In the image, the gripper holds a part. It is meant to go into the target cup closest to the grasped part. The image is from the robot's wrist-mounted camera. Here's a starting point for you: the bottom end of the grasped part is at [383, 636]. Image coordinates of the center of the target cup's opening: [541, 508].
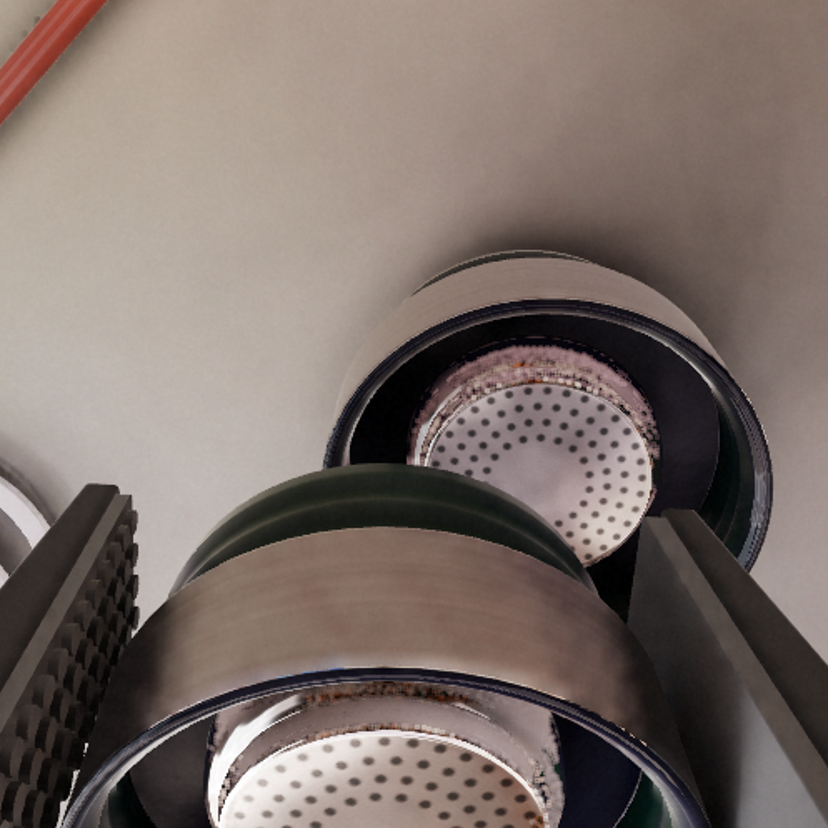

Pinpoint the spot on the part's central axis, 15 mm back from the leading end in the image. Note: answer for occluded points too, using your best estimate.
[383, 728]

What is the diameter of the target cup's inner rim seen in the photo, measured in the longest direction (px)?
430

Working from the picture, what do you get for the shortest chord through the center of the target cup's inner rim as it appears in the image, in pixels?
363

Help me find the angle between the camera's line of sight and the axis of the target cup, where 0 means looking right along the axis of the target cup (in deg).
34

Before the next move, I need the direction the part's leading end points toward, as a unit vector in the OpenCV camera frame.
[0.01, -0.42, 0.91]

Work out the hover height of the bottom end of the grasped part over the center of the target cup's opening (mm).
17.0

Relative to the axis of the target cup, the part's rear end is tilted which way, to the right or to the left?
right

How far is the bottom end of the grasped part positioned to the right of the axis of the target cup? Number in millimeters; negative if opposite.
-23.8

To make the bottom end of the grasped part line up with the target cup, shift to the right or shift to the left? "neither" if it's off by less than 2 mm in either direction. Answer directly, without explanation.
right

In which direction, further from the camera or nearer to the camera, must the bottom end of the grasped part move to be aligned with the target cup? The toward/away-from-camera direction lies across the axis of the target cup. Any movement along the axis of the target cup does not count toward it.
nearer

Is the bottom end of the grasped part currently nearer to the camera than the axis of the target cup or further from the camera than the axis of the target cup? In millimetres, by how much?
9.3 mm further

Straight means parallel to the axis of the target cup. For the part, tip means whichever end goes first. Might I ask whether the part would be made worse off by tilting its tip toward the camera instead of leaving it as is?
Yes

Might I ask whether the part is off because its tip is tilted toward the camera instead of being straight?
Yes

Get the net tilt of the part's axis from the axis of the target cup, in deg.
6
